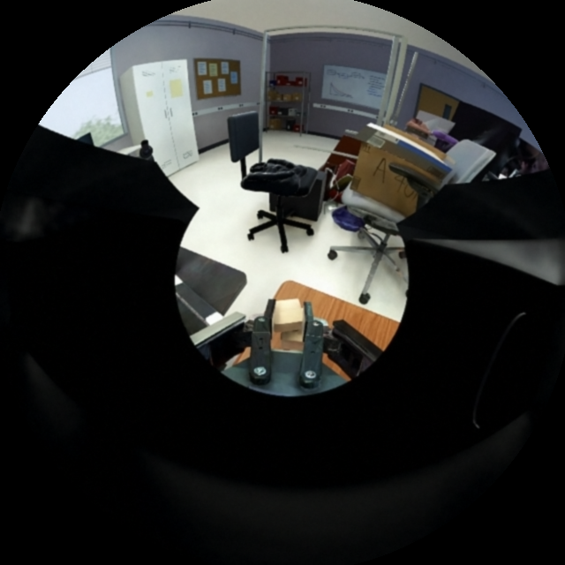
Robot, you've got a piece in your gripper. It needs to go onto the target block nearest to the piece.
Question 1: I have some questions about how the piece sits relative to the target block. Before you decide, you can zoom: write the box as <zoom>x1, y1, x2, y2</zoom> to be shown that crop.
<zoom>240, 270, 340, 370</zoom>
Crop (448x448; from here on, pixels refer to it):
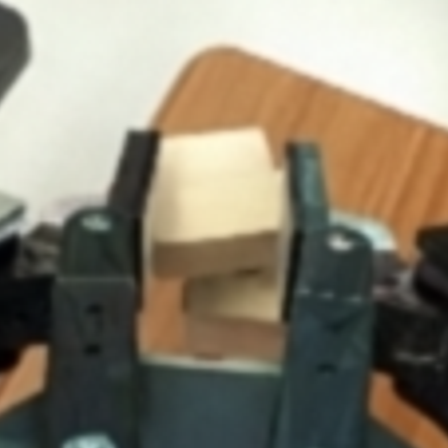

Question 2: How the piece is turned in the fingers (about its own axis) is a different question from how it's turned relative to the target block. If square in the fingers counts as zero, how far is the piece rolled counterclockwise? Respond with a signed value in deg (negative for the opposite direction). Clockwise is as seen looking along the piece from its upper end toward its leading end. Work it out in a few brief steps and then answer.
Across its leading end, its midline runs from [142, 230] to [270, 213]
Square in the fingers, that would run from [142, 216] to [272, 227]
So it's rolled about 15° counterclockwise
Final answer: 15

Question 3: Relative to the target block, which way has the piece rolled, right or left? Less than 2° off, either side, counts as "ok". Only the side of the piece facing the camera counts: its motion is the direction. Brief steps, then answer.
Across its leading end, its midline runs from [142, 230] to [270, 213]
Matched to the target block, that would run from [142, 216] to [272, 227]
So it's rolled about 15° right
Final answer: Right

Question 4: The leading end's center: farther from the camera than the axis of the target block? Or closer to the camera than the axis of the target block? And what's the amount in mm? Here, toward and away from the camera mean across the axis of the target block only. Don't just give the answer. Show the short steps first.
Leading end at [207, 222], target block at [249, 258]
Gap along the axis ≈ 9.6 mm
Pushed straight on, it lands at [205, 240]
Its miss has a component of 12.2 px farther from the camera
Scale that way ≈ 3.81 px/mm
Offset = 12.2 / 3.81 = 3.2 mm
Final answer: 3.2 mm farther

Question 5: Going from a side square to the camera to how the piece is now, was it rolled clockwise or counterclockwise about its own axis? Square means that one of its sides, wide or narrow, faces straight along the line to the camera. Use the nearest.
Counterclockwise

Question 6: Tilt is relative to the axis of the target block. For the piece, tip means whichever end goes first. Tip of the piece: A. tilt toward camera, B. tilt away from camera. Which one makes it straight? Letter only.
B

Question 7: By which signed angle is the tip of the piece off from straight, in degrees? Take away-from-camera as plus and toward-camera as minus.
-10°
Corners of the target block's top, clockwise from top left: [192, 196], [313, 205], [310, 323], [180, 313]
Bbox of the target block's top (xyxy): [180, 196, 313, 323]
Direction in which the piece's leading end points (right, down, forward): [-0.03, 0.73, 0.68]
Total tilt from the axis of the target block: 10°
